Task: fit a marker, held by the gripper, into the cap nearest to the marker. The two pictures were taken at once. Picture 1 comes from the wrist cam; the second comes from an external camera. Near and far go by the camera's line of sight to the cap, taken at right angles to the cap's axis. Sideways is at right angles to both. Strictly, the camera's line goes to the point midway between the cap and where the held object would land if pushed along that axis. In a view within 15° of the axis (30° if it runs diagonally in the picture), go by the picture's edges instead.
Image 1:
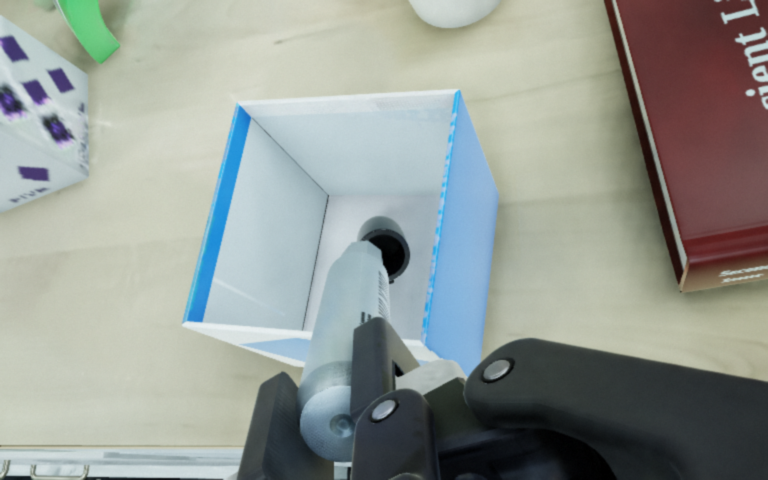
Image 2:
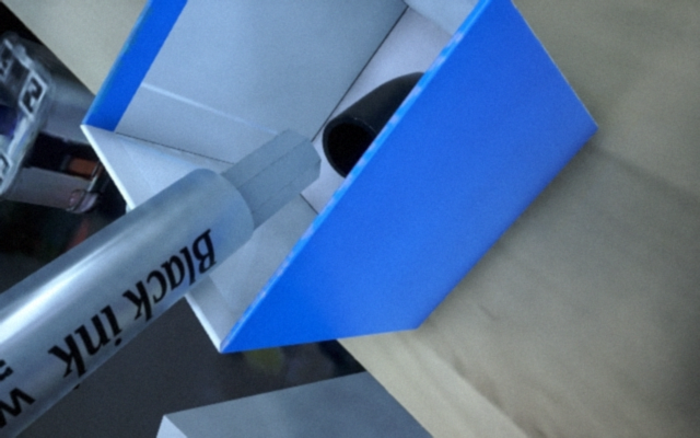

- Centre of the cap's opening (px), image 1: (383, 255)
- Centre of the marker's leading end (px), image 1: (362, 260)
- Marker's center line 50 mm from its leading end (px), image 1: (357, 308)
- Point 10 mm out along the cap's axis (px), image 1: (383, 262)
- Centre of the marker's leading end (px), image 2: (297, 156)
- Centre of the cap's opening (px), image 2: (353, 151)
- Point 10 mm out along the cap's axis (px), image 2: (335, 167)
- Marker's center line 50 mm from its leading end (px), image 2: (153, 264)
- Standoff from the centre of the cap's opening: 17.0 mm
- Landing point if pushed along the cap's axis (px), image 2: (331, 131)
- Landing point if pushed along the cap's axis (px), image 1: (362, 250)
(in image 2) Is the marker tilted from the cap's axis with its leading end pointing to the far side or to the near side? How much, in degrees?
Near side, 3 degrees
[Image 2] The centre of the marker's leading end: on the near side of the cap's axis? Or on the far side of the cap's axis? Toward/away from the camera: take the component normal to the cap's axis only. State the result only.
Far side
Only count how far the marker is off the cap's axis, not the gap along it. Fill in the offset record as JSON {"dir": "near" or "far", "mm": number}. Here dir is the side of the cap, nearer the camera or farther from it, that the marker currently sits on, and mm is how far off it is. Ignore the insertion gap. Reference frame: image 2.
{"dir": "far", "mm": 1.8}
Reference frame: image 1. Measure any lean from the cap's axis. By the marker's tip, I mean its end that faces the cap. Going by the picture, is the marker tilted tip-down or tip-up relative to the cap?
tip-up
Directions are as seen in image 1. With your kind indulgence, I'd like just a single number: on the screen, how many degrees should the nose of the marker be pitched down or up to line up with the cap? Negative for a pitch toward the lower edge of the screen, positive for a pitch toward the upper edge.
-2°
